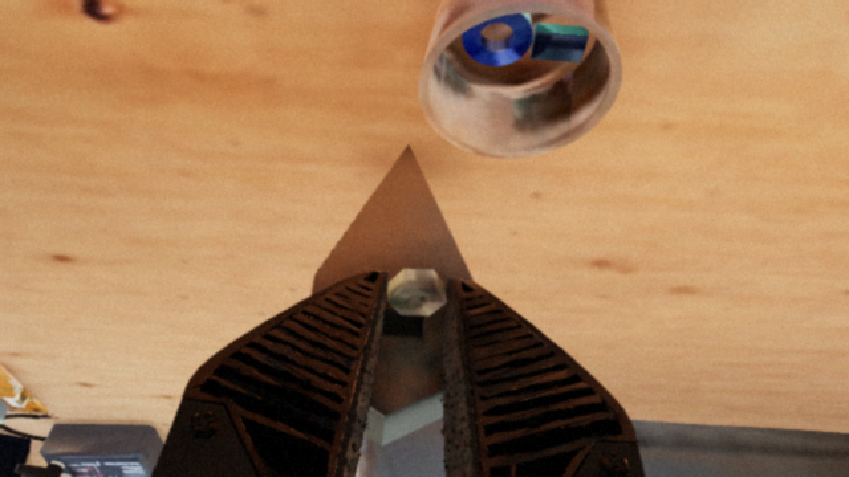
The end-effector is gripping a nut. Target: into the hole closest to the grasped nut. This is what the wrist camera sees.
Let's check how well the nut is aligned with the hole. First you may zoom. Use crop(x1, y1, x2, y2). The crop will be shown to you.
crop(330, 230, 500, 400)
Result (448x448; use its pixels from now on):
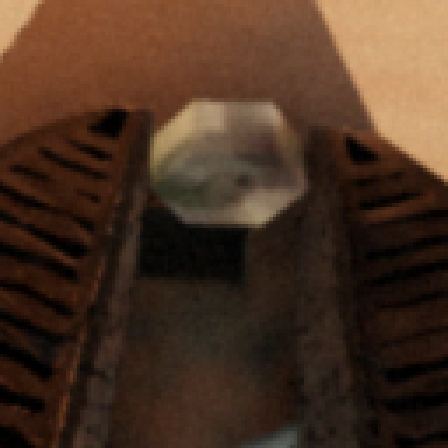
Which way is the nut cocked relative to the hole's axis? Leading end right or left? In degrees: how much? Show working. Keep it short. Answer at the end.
Leading end at [222, 200]
10 mm back along its center line: [233, 135]
If it were straight, that would be at [231, 139]
The difference has a component of 0.9 px right
At about 12.15 px/mm, that's 0.9 / 12.15 = 0.1 mm
Its rear end leans asin(0.1 / 10) = 1° that way, so its leading end points left
Final answer: Left, 1°
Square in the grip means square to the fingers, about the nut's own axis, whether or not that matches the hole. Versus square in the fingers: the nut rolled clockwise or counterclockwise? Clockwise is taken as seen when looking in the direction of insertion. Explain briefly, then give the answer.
Across its leading end, its midline runs from [175, 199] to [269, 201]
Square in the fingers, that would run from [175, 195] to [269, 205]
So it's rolled about 6° counterclockwise
Final answer: Counterclockwise
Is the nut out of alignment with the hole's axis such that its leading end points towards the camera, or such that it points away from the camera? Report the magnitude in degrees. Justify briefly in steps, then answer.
Leading end at [222, 200]
10 mm back along its center line: [233, 135]
If it were straight, that would be at [231, 139]
The difference has a component of 3.9 px away from the camera
At about 10.29 px/mm, that's 3.9 / 10.29 = 0.4 mm
Its rear end leans asin(0.4 / 10) = 2° that way, so its leading end points towards the camera
Final answer: Towards, 2°
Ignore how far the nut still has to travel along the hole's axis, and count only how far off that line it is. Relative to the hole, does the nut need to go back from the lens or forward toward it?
Forward toward the lens, 1.8 mm.
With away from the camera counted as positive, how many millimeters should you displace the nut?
-1.8 mm
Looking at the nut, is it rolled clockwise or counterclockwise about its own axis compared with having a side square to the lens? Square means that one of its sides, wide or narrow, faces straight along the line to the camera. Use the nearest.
Counterclockwise
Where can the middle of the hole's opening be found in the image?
[165, 242]
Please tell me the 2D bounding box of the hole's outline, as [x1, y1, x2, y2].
[78, 201, 251, 284]
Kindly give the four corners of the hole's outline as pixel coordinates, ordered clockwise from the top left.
[86, 201], [251, 215], [247, 284], [78, 269]
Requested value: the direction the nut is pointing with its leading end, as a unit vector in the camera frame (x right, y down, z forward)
[-0.10, 0.61, 0.78]
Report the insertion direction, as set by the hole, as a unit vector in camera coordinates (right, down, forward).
[-0.09, 0.58, 0.81]
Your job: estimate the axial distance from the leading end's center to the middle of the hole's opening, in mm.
5.6 mm
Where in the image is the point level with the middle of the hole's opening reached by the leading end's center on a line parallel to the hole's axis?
[218, 231]
